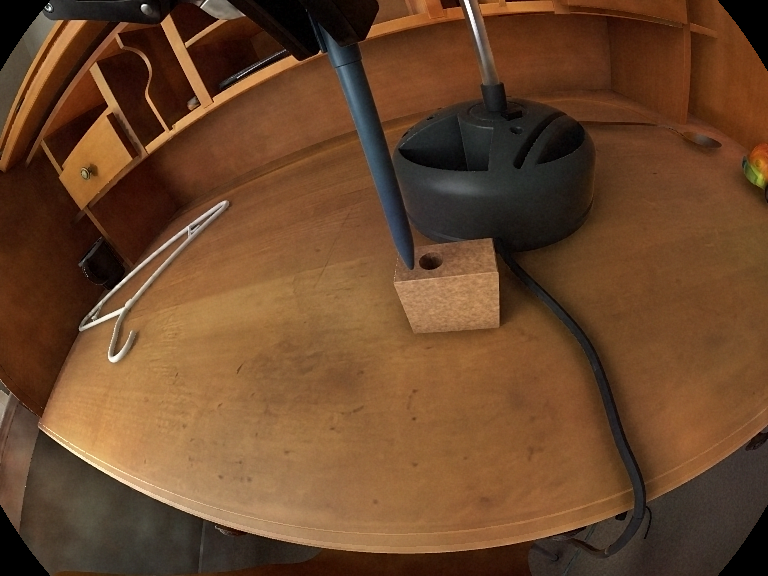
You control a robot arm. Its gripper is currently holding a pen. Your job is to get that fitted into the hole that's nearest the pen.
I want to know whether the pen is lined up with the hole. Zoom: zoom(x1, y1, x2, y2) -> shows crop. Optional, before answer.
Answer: zoom(360, 190, 480, 310)
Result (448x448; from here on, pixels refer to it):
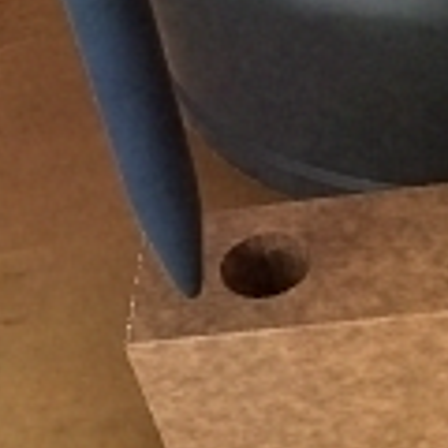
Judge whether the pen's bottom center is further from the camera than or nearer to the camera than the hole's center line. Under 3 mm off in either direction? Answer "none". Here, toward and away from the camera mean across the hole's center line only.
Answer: Nearer
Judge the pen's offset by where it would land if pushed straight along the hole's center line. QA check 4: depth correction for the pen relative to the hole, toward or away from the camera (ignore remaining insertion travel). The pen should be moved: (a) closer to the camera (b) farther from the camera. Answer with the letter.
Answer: b
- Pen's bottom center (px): (193, 294)
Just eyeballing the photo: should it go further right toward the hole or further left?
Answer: It should go further right.
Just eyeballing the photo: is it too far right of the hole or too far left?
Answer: It's too far left.
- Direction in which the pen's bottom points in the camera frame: [0.26, 0.67, 0.70]
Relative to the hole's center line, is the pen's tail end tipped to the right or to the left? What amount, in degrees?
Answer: 1.9° right
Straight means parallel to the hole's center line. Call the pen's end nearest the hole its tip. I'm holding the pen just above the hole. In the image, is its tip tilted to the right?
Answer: No
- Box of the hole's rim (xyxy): [219, 232, 312, 298]
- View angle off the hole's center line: 47.7°
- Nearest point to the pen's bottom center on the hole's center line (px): (261, 247)
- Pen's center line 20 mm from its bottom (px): (157, 169)
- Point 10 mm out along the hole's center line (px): (250, 206)
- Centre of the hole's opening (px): (265, 264)
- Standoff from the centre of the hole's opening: 3 mm
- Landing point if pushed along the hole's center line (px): (198, 310)
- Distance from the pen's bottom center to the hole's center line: 11 mm
